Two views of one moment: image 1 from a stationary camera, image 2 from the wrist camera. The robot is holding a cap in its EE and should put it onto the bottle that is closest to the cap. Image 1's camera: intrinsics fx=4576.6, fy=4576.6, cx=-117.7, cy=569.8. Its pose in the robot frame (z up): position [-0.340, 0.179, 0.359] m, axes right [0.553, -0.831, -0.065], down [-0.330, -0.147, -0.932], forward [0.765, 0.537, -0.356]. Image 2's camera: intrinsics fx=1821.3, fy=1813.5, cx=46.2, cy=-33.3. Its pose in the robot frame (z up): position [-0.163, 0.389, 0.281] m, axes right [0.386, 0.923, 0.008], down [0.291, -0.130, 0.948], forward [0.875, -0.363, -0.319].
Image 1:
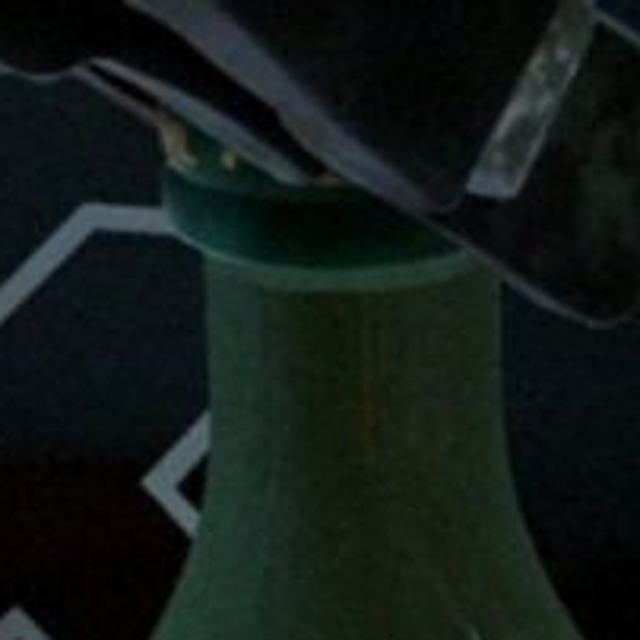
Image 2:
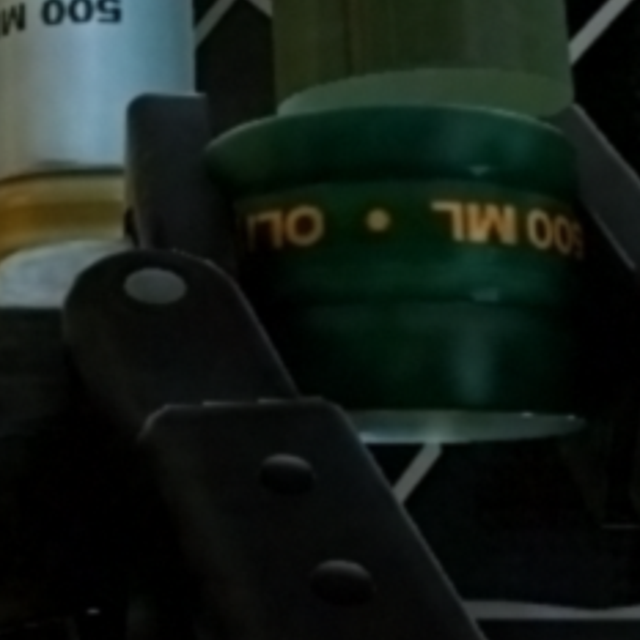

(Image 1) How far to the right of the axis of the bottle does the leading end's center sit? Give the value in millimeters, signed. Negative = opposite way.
0
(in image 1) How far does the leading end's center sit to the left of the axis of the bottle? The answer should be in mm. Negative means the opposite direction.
0
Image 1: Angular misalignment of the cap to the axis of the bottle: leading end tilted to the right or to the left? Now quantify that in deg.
0 degrees
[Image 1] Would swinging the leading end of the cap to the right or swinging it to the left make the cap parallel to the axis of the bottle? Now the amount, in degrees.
0 degrees
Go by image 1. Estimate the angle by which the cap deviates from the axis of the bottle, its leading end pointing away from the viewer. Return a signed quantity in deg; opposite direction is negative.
1
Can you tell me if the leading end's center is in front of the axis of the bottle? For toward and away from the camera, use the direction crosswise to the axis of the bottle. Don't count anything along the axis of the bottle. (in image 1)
Yes
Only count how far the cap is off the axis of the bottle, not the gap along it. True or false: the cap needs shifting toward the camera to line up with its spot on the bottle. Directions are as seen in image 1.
False
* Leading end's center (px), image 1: (348, 218)
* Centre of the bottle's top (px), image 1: (350, 247)
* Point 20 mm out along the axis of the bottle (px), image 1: (344, 20)
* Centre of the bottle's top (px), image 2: (423, 106)
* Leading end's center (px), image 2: (383, 146)
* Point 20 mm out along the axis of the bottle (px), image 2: (441, 339)
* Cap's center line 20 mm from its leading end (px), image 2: (396, 388)
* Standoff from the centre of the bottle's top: 4 mm
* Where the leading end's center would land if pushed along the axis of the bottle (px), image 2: (380, 96)
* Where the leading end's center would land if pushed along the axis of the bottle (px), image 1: (350, 267)
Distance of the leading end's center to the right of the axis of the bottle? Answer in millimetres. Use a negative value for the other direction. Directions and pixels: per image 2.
-4
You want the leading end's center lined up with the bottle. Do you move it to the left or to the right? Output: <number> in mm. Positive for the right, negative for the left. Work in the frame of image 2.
4
